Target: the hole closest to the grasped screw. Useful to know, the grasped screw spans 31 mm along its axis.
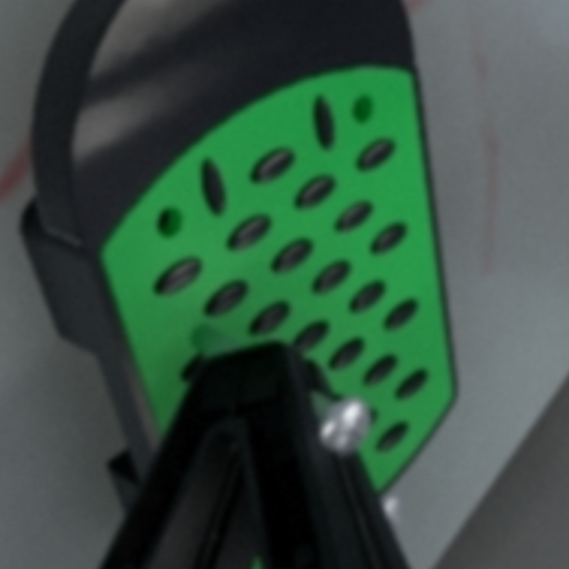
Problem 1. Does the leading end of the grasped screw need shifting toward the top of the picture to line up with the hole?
yes
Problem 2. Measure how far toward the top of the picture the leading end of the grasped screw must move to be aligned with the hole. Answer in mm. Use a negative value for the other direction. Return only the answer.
12.8
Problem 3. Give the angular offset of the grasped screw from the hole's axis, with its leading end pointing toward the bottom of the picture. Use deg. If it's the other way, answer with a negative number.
-5.4
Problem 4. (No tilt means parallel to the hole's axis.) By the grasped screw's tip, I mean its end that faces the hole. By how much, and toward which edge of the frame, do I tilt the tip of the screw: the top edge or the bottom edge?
5.4° toward the bottom edge
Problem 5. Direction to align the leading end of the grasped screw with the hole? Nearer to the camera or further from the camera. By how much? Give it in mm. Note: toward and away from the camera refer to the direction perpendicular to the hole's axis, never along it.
nearer, 9.2 mm
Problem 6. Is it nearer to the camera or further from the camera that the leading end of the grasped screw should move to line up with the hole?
nearer
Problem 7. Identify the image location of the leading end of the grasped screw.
[201, 335]
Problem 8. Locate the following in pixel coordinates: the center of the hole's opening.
[169, 222]
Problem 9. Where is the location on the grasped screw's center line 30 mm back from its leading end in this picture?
[346, 430]
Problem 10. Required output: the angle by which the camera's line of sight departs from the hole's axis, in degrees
39.2°
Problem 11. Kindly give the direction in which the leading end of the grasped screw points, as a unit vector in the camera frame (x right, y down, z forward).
[-0.55, -0.37, 0.74]
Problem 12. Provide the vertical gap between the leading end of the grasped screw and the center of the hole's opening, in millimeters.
4.5 mm
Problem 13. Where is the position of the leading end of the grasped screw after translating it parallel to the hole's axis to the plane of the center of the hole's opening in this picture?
[181, 326]
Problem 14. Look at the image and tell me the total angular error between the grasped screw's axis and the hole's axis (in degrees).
5.5°
